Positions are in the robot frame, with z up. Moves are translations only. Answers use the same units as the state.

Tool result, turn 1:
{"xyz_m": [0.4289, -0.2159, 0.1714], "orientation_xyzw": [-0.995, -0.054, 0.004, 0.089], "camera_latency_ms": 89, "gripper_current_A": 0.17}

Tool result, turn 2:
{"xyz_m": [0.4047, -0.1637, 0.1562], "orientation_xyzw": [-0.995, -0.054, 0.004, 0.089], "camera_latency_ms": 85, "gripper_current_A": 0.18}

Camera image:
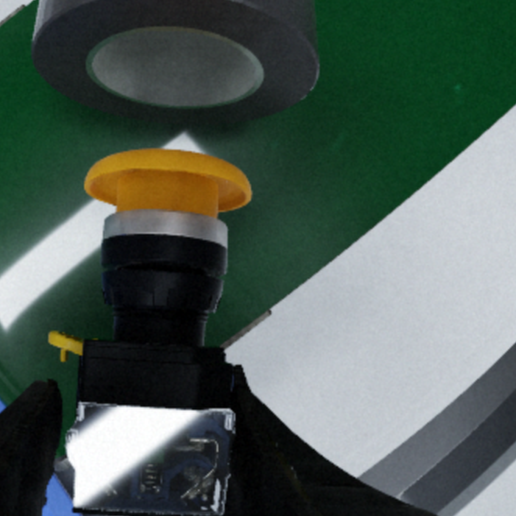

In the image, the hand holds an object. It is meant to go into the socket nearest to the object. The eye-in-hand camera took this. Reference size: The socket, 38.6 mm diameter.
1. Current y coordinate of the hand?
-0.1637 m
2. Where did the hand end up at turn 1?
[0.4289, -0.2159, 0.1714]
